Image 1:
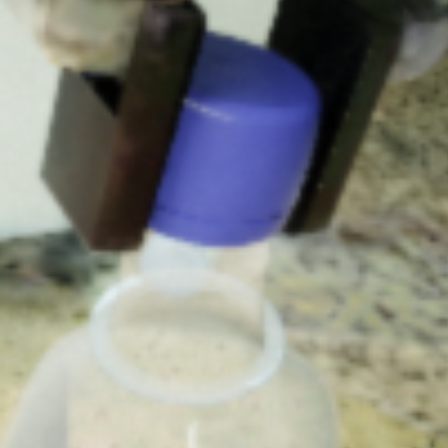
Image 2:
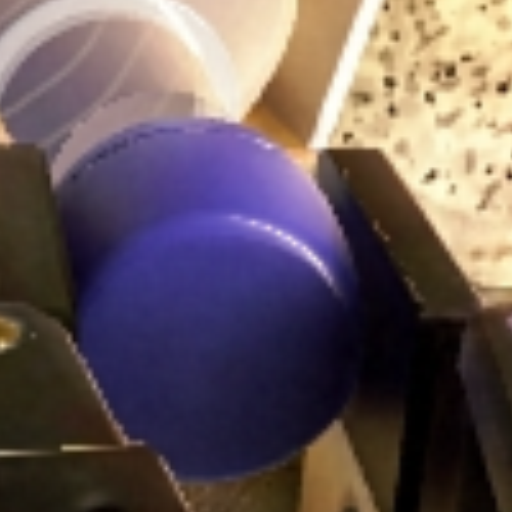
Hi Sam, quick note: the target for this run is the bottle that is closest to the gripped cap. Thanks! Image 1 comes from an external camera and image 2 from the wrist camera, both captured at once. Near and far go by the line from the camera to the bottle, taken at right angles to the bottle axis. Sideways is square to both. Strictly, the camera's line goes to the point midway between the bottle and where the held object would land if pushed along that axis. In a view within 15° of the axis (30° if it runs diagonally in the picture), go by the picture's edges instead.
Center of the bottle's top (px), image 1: [197, 245]
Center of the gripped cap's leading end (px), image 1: [193, 196]
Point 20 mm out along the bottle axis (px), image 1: [208, 137]
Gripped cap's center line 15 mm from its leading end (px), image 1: [216, 108]
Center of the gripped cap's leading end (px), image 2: [178, 241]
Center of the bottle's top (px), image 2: [150, 191]
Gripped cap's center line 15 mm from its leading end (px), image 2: [201, 319]
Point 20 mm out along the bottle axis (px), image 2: [213, 282]
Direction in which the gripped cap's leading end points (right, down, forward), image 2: [-0.04, -0.38, 0.93]
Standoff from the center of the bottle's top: 8.4 mm
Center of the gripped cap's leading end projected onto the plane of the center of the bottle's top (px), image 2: [153, 205]
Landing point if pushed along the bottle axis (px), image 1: [189, 239]
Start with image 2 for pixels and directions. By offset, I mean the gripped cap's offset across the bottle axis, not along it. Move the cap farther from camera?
No
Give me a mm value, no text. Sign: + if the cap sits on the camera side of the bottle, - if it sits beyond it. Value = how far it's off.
-1.7
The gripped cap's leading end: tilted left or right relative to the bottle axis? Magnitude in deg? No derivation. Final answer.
Right, 9.1°
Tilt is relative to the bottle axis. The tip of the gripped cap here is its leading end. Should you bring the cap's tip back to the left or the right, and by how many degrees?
The left, 9.1°
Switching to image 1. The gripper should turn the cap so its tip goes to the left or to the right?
So the tip goes to the right.
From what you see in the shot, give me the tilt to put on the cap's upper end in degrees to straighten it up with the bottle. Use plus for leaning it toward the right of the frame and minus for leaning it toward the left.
-8.1°
